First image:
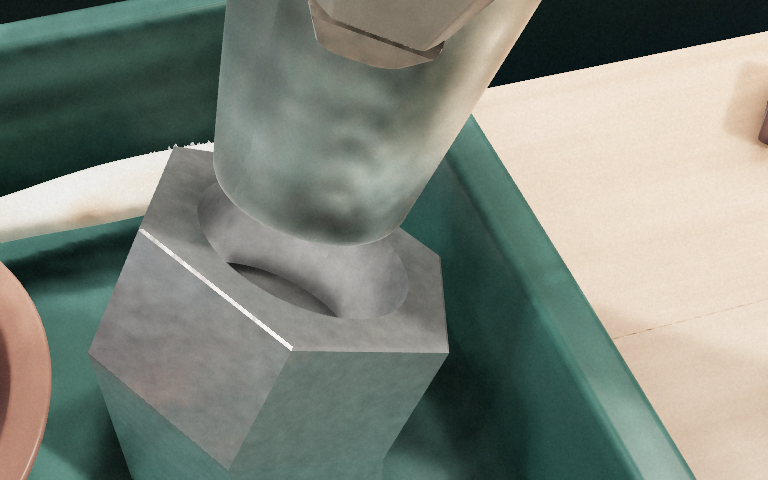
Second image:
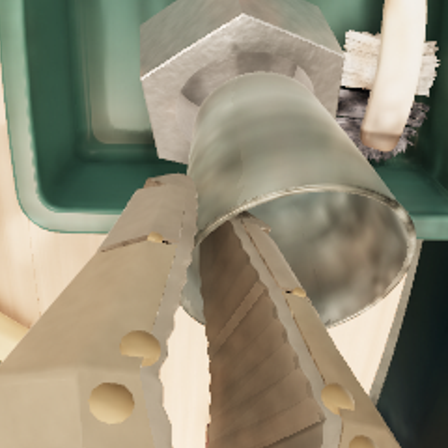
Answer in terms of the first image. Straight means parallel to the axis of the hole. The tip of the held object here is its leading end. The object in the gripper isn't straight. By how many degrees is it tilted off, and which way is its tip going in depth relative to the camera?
5°, tip away from the camera
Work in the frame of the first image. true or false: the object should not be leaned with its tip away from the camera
true
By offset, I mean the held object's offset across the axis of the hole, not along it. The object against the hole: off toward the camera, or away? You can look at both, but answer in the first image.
toward the camera
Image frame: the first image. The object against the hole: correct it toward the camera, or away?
away
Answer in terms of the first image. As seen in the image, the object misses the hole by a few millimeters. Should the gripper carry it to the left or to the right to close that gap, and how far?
To the right, 6.2 mm
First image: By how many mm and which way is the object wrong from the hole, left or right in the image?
6.2 mm left
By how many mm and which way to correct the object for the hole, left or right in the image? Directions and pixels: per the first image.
6.2 mm right
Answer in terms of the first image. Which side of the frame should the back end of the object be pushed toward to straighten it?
Right
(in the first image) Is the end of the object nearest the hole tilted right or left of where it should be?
right
